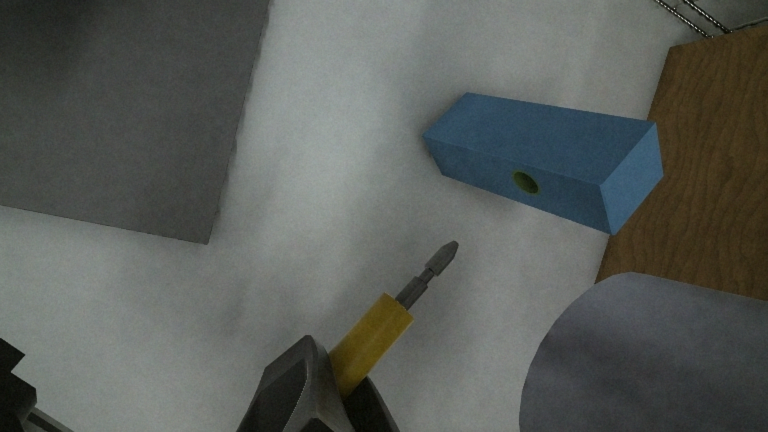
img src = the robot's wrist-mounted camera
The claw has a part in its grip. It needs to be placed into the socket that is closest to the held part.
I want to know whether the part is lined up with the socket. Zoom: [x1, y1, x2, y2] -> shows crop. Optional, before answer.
[390, 120, 580, 310]
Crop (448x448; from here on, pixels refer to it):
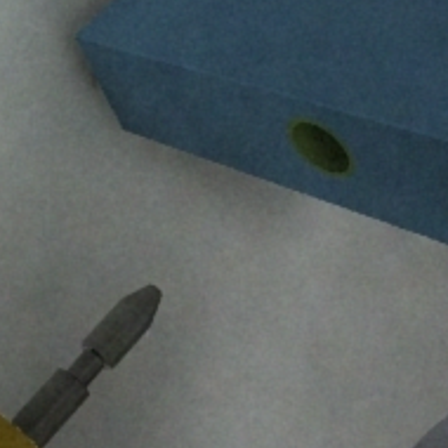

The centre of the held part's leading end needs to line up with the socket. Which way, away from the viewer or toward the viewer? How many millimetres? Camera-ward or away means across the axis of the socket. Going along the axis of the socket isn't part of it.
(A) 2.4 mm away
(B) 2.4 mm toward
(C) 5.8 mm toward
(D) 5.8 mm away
C

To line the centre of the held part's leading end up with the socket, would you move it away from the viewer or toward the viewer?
toward

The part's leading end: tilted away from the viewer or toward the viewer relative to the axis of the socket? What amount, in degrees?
toward, 3°

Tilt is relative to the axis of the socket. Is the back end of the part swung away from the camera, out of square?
Yes

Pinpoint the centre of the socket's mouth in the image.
(320, 148)

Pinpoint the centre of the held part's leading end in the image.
(156, 288)

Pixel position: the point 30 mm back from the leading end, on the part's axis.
(19, 441)

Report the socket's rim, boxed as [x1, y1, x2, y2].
[292, 122, 348, 173]

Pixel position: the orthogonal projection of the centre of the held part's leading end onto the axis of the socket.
(183, 296)

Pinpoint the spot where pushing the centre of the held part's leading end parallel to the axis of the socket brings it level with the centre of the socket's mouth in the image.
(289, 146)

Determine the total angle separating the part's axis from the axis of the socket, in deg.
4°
